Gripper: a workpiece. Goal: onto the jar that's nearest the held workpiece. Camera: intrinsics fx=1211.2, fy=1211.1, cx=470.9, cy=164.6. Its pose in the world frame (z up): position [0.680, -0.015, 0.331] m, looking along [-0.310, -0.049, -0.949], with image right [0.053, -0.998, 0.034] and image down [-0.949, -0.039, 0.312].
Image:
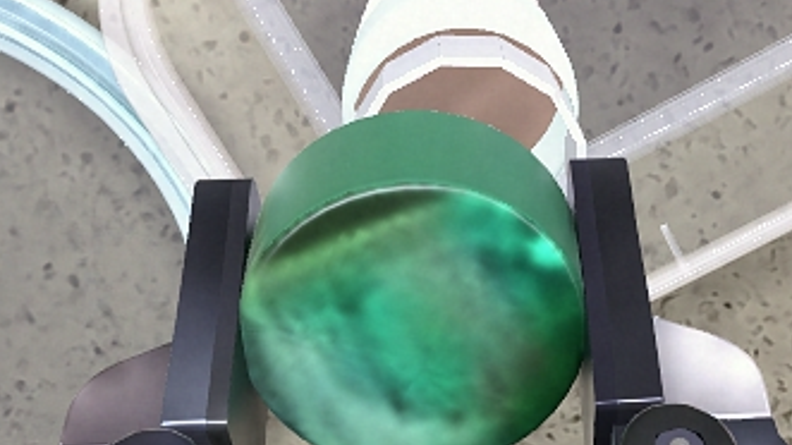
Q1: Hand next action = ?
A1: Tilt the workpiece's tail end 11 degrees towards the camera, pivoting on its leading end. Shift the workpiece 7.6 mm right and 1.5 mm towards the camera. Then push it straight on.

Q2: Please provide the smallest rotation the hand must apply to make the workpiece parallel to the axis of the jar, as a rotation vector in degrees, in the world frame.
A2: [0, 11, 0]

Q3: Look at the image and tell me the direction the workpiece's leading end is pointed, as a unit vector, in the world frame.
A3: [0.18, 0.00, -0.98]

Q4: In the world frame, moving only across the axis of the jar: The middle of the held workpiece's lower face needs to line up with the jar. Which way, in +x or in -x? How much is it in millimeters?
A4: +x, 2.1 mm
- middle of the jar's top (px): (468, 171)
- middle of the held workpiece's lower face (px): (416, 256)
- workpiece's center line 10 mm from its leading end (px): (415, 302)
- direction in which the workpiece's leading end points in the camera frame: [-0.02, -0.48, 0.88]
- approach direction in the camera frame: [-0.03, -0.31, 0.95]
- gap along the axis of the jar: 28.9 mm
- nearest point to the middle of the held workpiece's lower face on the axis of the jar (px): (475, 243)
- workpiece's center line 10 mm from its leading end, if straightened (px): (415, 288)
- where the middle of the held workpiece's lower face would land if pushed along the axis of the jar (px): (418, 182)
